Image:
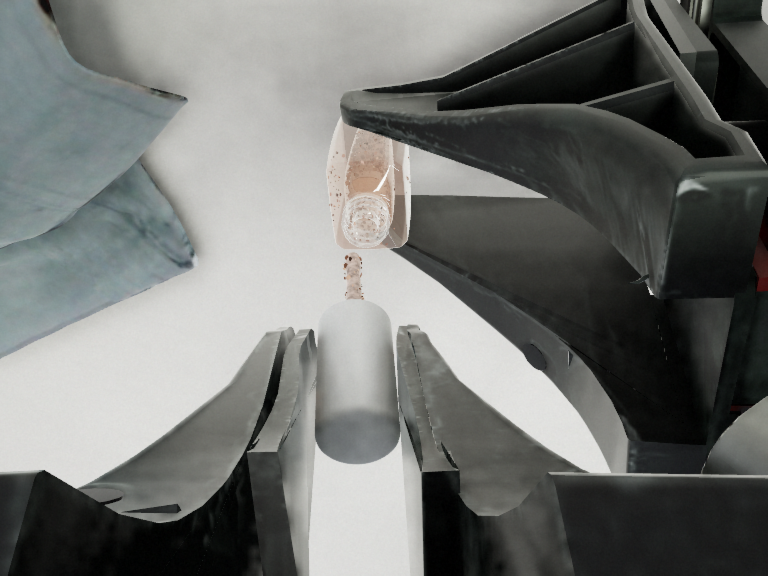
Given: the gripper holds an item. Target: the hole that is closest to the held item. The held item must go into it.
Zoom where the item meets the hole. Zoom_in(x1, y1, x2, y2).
zoom_in(280, 200, 440, 360)
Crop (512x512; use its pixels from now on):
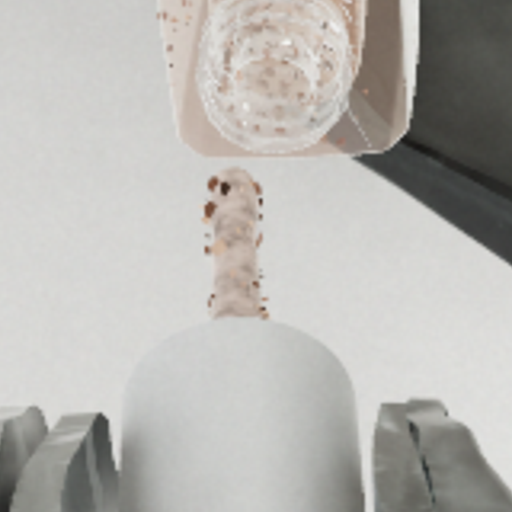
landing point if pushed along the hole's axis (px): [250, 89]
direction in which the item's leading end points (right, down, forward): [-0.05, -0.60, 0.80]
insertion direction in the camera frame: [0.07, -0.56, 0.83]
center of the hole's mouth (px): [270, 96]

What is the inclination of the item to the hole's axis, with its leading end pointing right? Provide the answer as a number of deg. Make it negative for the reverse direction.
-7

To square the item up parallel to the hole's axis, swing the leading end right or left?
right

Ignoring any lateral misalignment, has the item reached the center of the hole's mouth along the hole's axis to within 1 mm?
no

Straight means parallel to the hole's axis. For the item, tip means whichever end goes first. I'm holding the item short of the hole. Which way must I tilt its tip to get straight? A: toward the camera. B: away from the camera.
B

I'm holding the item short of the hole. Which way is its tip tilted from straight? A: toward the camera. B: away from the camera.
A

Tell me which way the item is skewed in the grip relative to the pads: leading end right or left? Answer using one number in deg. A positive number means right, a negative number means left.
-1

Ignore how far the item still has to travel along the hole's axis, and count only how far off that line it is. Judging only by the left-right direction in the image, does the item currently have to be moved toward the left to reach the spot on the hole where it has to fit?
No

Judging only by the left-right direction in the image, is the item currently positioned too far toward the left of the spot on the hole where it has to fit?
Yes
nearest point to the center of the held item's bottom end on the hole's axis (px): [253, 192]
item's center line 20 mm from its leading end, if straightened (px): [199, 349]

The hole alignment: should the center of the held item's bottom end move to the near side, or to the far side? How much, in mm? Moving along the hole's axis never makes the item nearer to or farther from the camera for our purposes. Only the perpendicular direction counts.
0 mm
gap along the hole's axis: 14 mm
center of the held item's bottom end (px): [231, 185]
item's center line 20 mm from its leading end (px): [236, 362]
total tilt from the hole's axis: 7 degrees
